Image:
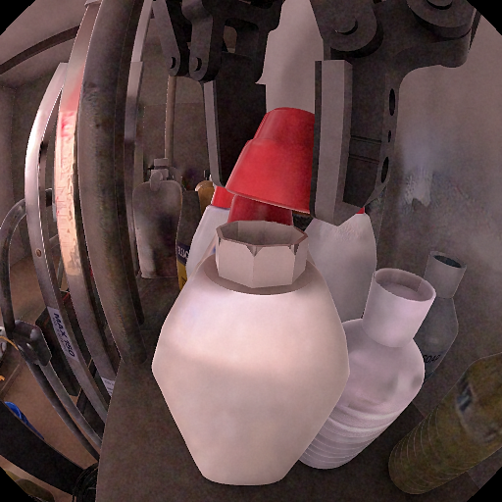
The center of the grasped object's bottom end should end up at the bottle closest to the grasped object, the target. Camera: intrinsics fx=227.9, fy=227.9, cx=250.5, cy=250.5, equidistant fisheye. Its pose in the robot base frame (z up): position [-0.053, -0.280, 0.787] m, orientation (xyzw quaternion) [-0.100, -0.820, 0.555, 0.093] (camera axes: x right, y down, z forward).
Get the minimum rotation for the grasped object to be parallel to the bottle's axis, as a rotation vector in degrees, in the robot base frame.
[-1, 11, 0]
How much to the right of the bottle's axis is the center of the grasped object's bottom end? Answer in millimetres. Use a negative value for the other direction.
5.0
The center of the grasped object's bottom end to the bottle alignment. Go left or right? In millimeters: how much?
5.0 mm left
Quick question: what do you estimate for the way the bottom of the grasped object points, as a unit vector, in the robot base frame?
[0.19, 0.01, -0.98]
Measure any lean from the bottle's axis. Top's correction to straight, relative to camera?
5° toward the camera.
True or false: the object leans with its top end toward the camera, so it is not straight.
False
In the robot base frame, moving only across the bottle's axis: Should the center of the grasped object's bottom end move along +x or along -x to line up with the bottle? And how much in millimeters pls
6.7 mm +x
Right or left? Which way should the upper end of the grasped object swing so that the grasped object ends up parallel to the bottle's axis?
Left
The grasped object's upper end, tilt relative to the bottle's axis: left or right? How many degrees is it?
10° right
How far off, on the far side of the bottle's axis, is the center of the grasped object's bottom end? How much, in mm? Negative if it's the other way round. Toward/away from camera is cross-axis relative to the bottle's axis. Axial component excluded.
5.8
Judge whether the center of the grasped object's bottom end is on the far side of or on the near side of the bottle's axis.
Far side
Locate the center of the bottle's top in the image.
(261, 230)
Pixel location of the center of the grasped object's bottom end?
(279, 201)
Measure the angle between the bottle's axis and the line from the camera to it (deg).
74
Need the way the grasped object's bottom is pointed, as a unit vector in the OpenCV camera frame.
[-0.22, 0.93, 0.30]
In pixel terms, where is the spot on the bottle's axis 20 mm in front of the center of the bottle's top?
(264, 163)
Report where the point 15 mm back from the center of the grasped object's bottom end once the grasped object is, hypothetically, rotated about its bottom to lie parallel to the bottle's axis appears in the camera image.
(282, 154)
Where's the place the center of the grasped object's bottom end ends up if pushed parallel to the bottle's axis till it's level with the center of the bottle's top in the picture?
(277, 227)
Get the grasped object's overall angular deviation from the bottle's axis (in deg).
11
